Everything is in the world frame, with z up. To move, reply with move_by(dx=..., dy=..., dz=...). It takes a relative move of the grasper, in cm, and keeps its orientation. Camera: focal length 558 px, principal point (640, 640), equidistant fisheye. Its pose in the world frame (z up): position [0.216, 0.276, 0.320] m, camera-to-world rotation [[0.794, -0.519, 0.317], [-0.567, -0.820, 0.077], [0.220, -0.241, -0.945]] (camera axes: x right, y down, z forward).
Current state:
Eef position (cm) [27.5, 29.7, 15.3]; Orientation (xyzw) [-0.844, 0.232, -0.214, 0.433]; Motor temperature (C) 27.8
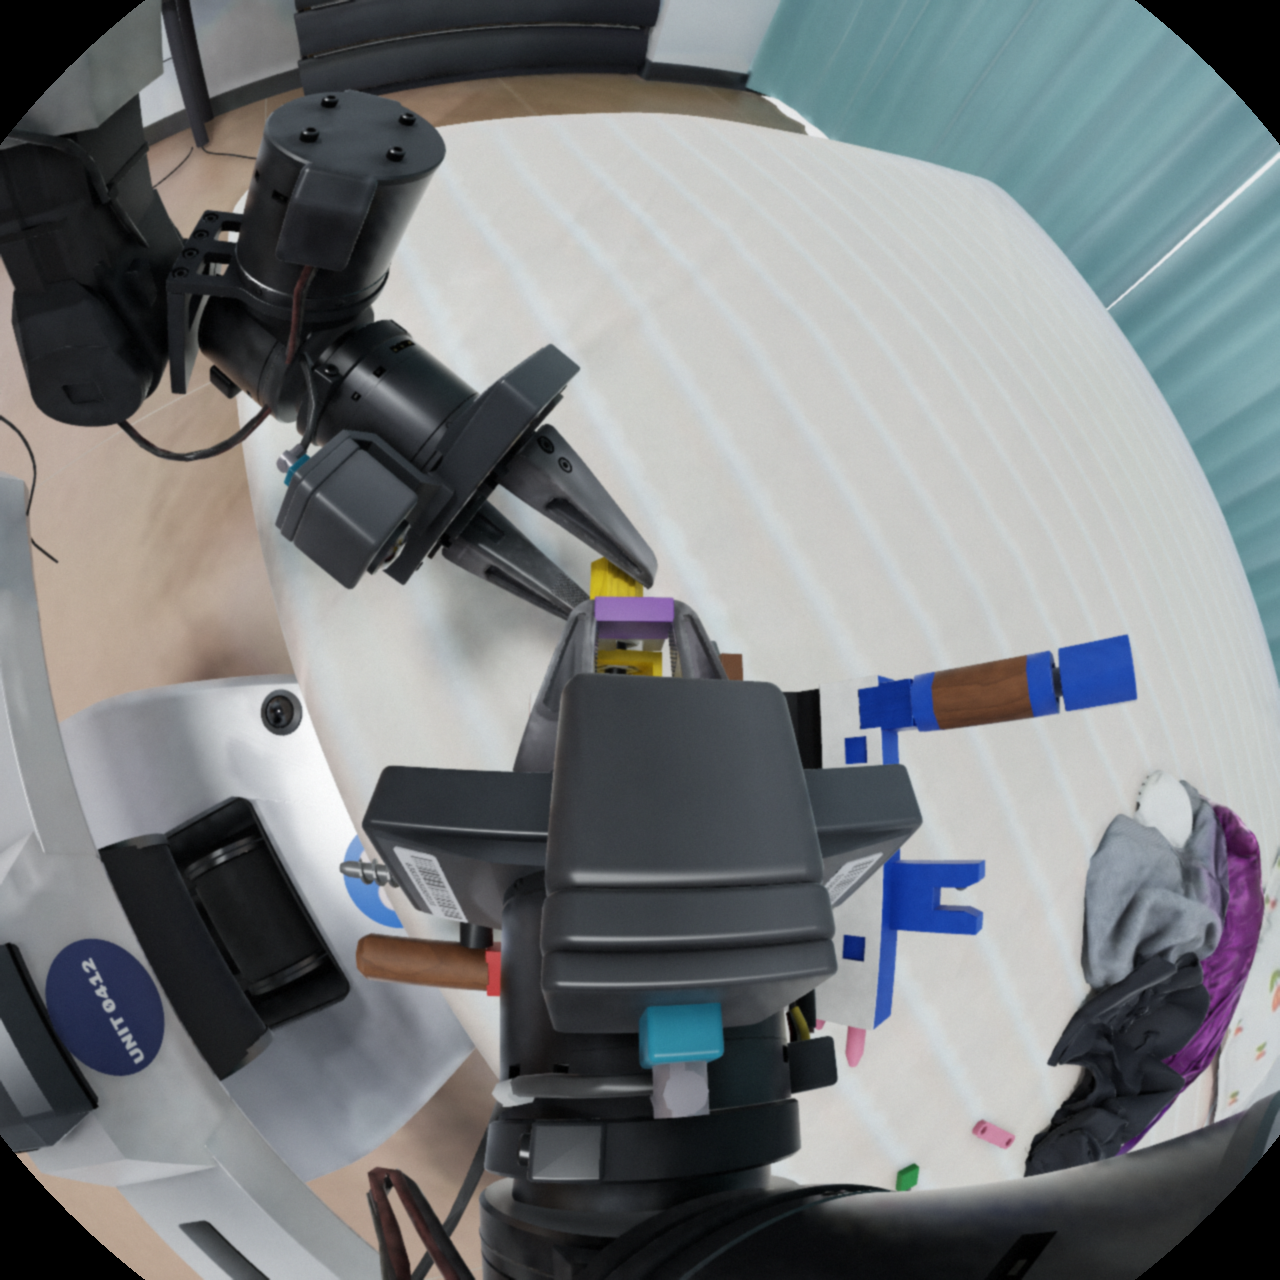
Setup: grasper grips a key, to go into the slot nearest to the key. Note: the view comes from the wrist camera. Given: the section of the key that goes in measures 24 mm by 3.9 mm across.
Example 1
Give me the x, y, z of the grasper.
[27.5, 29.7, 15.3]
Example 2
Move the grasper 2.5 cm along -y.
move_by(dx=0.0, dy=-2.5, dz=0.0)
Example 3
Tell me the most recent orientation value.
[-0.844, 0.232, -0.214, 0.433]
